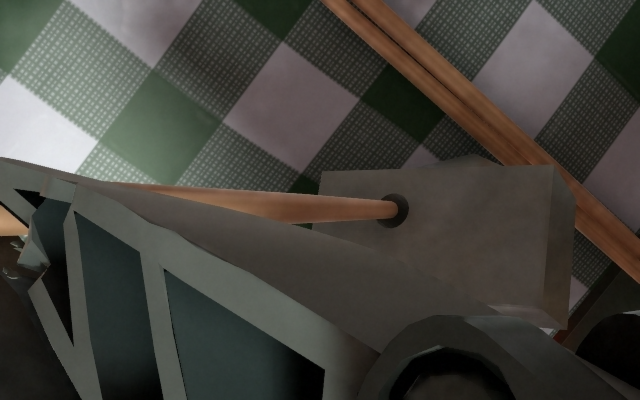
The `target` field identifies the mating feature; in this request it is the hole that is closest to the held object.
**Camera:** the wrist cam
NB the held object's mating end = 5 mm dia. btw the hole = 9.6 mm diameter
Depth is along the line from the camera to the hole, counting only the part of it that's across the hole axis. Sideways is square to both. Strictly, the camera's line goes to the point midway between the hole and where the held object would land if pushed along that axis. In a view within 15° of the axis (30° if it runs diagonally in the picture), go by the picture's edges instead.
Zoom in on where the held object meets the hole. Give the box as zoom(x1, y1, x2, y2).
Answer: zoom(310, 130, 430, 250)
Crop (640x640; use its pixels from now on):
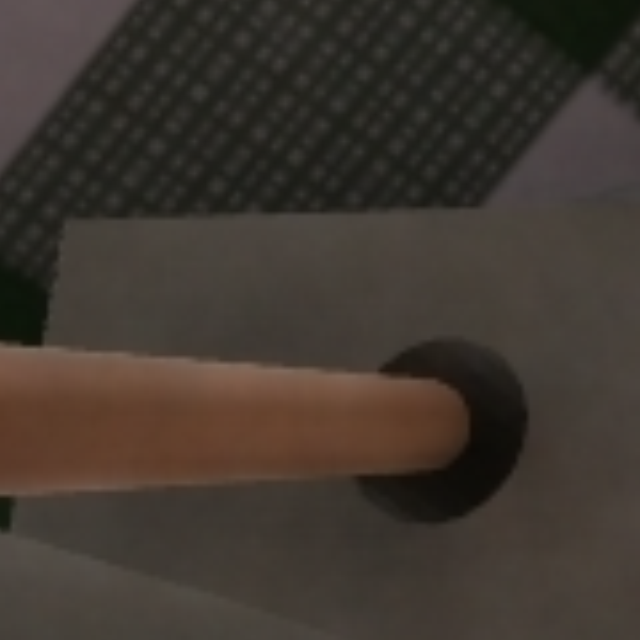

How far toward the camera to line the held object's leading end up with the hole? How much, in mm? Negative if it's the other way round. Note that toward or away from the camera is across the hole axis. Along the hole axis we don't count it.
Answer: 0

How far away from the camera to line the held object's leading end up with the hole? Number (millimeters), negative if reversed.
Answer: 0

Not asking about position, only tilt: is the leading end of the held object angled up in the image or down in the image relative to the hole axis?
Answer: up

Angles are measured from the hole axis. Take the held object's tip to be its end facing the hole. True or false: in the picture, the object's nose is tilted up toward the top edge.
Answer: True

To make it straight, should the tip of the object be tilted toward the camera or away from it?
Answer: The tip should be tilted 15° toward the camera.

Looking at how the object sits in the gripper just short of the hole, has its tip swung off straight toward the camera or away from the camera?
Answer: Its tip has swung 15° away from the camera.

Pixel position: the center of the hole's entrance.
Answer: (436, 430)

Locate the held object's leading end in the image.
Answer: (434, 425)

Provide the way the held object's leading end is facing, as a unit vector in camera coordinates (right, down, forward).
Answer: [0.44, 0.02, 0.90]

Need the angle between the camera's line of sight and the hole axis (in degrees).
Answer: 31

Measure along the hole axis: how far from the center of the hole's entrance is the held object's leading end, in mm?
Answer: 1 mm

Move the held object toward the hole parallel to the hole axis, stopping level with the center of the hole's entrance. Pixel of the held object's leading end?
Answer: (440, 430)

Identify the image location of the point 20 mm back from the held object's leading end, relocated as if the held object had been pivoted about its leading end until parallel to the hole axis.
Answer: (244, 282)
